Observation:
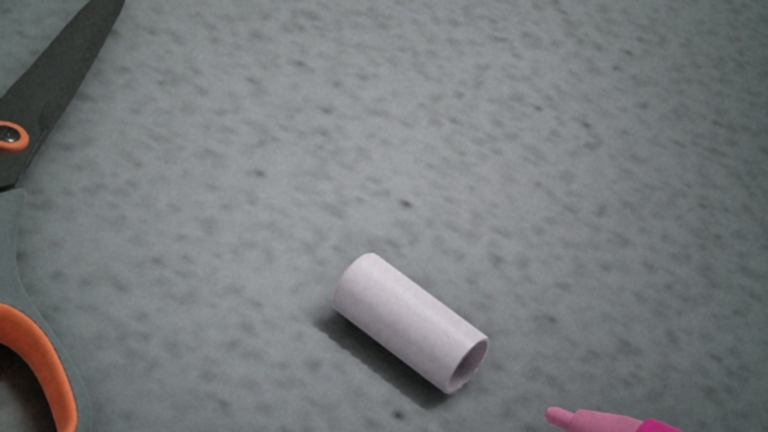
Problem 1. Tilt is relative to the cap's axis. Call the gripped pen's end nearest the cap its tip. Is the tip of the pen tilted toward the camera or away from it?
away

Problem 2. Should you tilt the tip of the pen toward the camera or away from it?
toward

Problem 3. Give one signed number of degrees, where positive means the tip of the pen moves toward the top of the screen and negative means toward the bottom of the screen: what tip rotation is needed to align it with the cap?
13

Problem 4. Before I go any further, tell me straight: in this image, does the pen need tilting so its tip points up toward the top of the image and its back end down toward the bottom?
Yes

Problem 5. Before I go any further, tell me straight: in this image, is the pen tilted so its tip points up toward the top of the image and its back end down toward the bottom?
No

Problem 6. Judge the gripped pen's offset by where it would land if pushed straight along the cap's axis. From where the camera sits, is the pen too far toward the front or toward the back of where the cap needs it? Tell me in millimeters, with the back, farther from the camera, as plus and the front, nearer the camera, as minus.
-6.2 mm

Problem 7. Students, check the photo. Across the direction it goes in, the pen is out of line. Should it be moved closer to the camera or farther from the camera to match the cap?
Farther

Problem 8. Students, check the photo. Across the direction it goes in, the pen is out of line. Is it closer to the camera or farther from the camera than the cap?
Closer

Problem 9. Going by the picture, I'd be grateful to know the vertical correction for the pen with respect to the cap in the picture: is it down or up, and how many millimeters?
Down, 2.4 mm

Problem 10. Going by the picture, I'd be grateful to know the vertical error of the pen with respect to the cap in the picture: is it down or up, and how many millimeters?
Up, 2.4 mm

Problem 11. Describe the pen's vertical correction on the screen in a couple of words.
Move it down
